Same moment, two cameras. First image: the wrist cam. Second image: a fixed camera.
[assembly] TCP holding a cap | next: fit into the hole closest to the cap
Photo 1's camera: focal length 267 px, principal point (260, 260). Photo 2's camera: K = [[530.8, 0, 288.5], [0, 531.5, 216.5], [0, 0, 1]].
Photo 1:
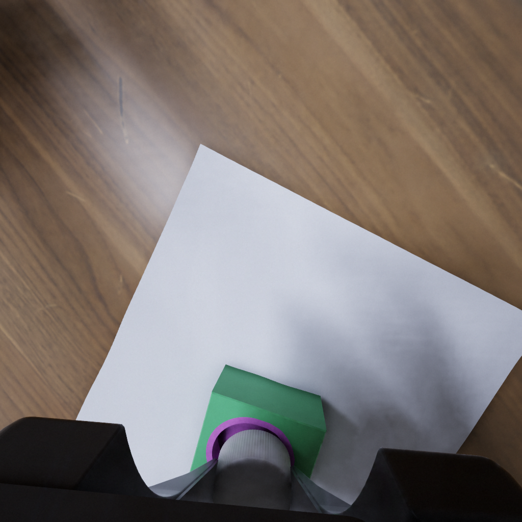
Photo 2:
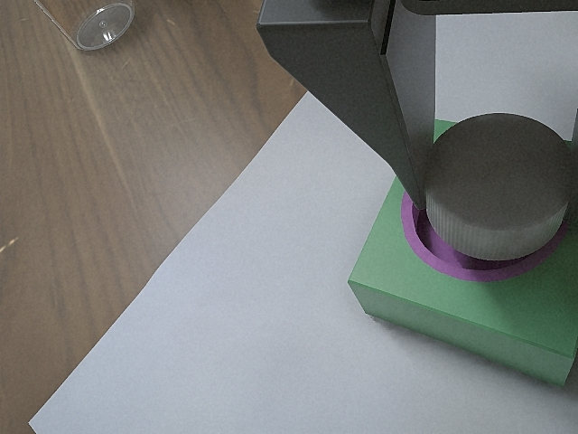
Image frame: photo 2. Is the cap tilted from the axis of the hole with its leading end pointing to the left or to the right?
Left
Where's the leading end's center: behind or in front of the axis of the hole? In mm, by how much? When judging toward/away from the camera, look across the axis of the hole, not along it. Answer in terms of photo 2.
0.6 mm in front
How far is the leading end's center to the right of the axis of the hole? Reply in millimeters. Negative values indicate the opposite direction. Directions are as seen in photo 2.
3.6
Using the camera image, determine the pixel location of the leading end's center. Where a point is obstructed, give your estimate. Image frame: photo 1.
(255, 462)
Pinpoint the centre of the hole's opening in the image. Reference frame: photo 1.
(249, 458)
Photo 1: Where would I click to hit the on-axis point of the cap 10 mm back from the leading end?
(254, 480)
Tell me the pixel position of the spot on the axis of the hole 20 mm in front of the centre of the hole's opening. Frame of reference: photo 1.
(242, 495)
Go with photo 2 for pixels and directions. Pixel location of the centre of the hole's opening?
(481, 206)
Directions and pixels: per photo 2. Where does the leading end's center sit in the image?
(495, 204)
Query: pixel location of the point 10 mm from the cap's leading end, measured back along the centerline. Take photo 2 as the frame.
(498, 186)
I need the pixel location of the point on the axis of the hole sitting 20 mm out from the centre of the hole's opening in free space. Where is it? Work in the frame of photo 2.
(479, 167)
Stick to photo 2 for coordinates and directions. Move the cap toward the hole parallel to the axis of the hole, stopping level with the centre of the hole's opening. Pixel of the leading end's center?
(495, 207)
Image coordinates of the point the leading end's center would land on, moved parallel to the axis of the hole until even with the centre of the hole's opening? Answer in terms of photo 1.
(256, 459)
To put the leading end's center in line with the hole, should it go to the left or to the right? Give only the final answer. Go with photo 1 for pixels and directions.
Left
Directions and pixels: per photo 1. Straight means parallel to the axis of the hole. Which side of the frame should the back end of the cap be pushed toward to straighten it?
Left
